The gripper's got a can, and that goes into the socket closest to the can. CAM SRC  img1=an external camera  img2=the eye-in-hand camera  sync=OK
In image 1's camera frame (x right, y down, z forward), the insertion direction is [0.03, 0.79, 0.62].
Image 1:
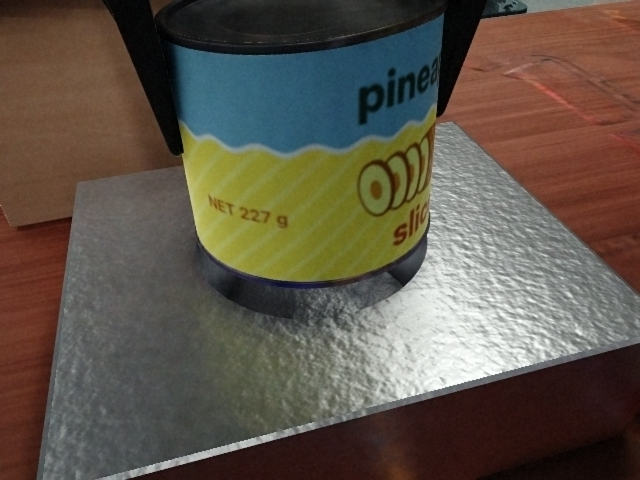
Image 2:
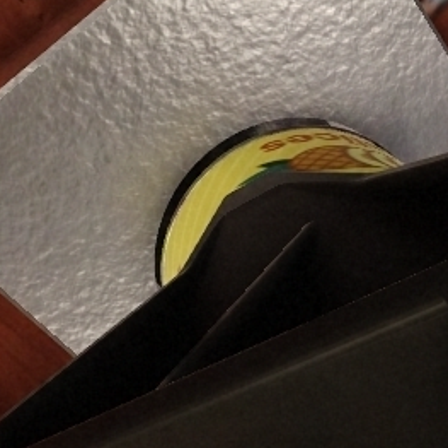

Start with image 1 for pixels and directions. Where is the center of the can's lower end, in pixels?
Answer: (312, 215)
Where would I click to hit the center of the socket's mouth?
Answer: (311, 234)
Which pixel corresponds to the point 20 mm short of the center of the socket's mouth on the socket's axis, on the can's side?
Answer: (308, 174)
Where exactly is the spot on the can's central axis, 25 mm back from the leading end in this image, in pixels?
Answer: (307, 131)
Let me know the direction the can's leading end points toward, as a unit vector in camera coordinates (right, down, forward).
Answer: [0.04, 0.82, 0.57]
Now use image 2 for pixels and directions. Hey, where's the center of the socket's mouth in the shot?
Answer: (291, 251)
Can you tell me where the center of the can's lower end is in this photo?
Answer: (300, 260)
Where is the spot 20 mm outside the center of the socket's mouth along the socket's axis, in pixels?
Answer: (322, 283)
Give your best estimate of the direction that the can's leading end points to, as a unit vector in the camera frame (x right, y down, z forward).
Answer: [-0.28, -0.32, 0.91]
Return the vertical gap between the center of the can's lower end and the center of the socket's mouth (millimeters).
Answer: 6.9
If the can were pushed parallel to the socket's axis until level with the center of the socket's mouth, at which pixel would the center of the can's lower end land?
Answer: (290, 249)
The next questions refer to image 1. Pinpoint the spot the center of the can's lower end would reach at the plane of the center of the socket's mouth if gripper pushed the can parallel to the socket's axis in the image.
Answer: (313, 234)
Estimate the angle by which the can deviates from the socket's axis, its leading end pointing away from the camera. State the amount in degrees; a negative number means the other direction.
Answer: -4
